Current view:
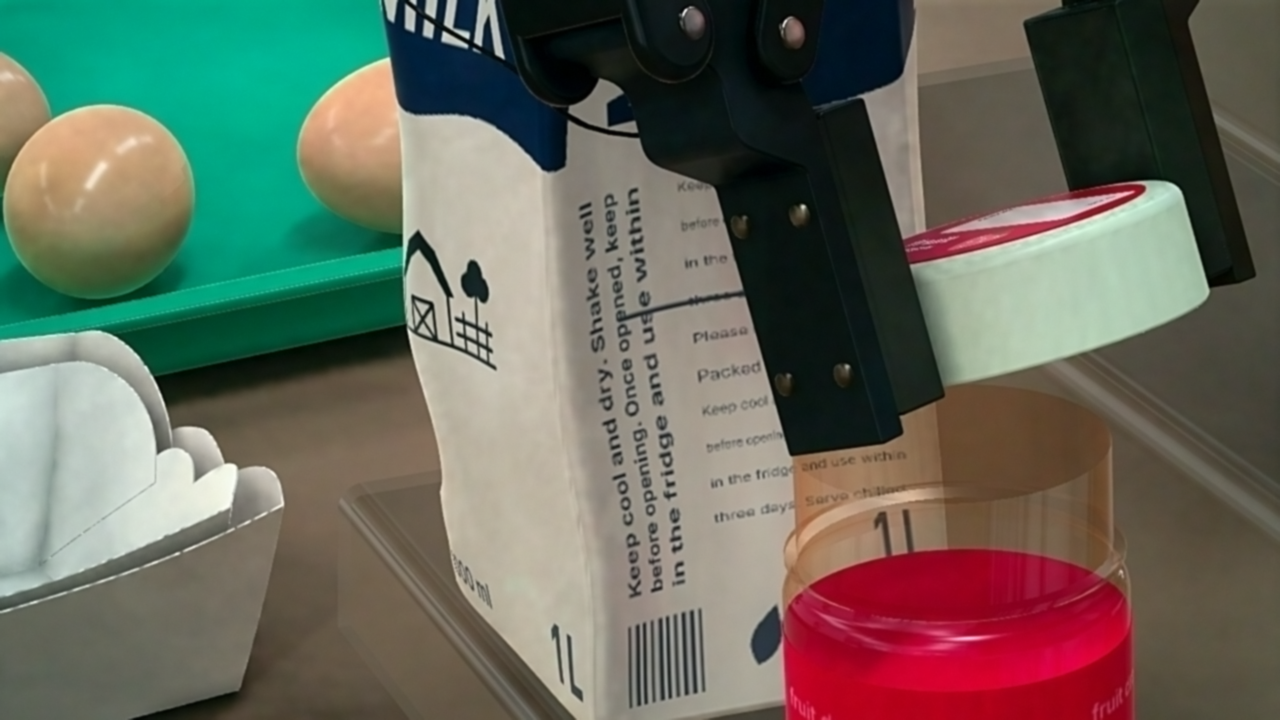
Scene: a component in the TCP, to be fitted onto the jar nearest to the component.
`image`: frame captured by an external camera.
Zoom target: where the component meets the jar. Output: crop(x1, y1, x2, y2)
crop(560, 0, 1280, 720)
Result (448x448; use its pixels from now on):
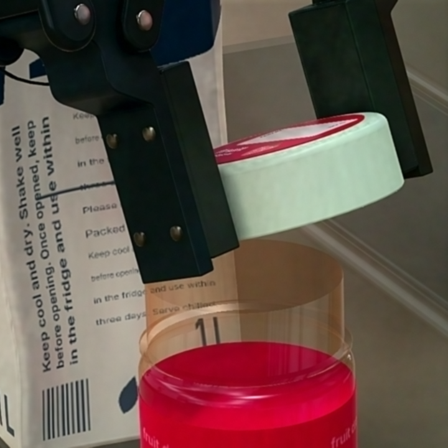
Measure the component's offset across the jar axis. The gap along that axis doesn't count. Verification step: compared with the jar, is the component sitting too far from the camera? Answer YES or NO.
YES
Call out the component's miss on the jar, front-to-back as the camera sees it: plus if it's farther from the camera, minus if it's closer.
+11.2 mm
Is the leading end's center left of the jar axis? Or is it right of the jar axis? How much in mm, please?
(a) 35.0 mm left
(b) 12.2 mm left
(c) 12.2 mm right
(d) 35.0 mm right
c
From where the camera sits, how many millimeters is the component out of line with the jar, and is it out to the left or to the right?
12.2 mm, to the right
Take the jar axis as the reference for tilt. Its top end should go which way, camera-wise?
Toward the camera.
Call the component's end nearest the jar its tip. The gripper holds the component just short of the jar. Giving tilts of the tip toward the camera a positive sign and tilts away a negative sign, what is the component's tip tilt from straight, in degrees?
+13.4°
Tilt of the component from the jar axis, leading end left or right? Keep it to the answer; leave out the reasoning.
right
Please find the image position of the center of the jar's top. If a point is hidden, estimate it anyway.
(243, 274)
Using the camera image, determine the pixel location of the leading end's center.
(292, 212)
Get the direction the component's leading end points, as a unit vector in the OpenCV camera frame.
[0.26, 0.96, 0.12]
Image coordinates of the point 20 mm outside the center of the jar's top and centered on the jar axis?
(240, 195)
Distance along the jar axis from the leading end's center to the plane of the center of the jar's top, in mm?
10.9 mm
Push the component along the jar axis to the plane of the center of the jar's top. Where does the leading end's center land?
(293, 254)
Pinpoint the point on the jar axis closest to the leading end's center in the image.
(241, 231)
